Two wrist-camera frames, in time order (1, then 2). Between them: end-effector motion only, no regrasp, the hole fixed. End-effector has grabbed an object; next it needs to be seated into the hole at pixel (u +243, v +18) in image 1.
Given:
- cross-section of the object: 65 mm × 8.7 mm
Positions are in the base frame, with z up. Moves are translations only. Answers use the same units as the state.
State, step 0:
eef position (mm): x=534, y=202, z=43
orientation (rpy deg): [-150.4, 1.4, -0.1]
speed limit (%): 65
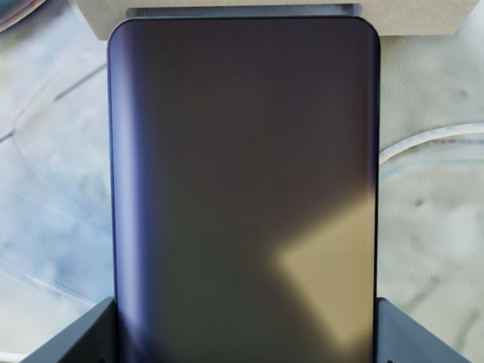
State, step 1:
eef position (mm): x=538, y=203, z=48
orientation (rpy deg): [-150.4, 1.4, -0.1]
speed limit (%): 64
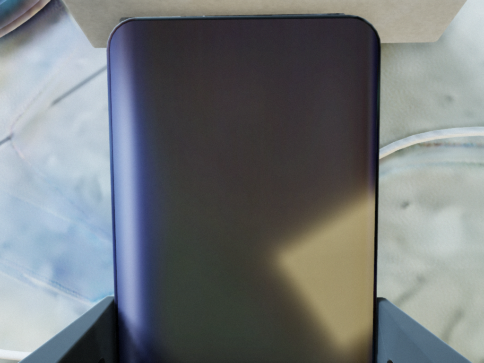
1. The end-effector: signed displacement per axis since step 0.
x=4, y=1, z=5

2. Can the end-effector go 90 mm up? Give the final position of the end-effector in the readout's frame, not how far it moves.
x=538, y=203, z=138
